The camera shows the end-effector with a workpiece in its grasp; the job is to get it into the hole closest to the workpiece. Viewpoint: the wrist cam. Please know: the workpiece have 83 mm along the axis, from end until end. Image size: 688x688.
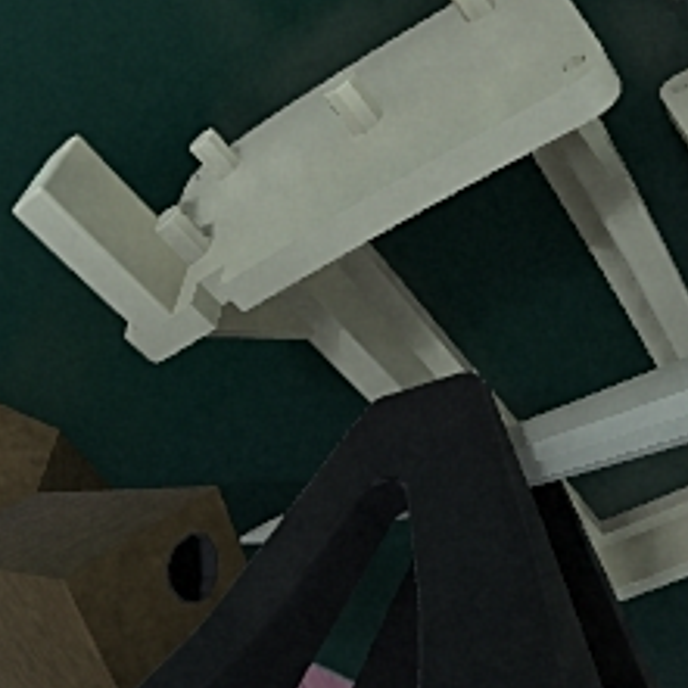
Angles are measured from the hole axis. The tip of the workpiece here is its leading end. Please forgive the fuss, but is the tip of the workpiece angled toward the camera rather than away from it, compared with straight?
Yes
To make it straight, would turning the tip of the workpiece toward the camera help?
No
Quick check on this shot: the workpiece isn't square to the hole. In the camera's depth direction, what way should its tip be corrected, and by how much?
Away from the camera, 6°
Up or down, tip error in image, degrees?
Down 13°
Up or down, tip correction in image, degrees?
Up 13°
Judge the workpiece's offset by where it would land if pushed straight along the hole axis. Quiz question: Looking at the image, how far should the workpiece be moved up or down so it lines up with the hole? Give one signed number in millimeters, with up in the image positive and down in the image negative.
-4 mm
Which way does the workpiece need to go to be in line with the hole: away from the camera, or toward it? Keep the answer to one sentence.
It needs to go toward the camera.
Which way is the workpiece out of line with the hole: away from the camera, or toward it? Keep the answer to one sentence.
It is out of line away from the camera.
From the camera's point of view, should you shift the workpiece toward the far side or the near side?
The near side
